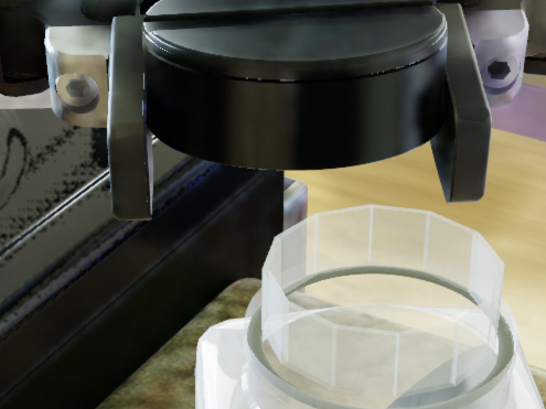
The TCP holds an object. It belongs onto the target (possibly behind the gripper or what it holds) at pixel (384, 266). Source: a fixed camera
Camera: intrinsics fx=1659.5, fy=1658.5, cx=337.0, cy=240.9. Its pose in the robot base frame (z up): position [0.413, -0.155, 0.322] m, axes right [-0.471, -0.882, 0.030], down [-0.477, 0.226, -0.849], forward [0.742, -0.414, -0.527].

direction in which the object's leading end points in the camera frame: [0.00, 0.91, 0.41]
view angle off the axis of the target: 57°
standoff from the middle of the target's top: 37.5 mm
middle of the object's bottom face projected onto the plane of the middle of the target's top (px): (292, 284)
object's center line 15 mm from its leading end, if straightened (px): (297, 42)

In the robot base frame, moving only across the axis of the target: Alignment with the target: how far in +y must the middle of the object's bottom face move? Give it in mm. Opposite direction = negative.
-19.7

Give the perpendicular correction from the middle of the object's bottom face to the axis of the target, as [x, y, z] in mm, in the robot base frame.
[-1.9, -19.7, 0.0]

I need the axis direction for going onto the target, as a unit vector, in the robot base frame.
[0.00, 0.00, -1.00]

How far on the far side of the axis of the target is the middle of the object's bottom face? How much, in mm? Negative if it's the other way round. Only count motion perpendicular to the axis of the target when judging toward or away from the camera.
-8.0

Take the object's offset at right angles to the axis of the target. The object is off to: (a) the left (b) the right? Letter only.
a

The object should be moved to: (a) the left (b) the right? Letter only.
b

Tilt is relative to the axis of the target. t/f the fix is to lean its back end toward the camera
true

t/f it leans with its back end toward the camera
false

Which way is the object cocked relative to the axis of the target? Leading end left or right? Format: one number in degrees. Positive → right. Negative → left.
2
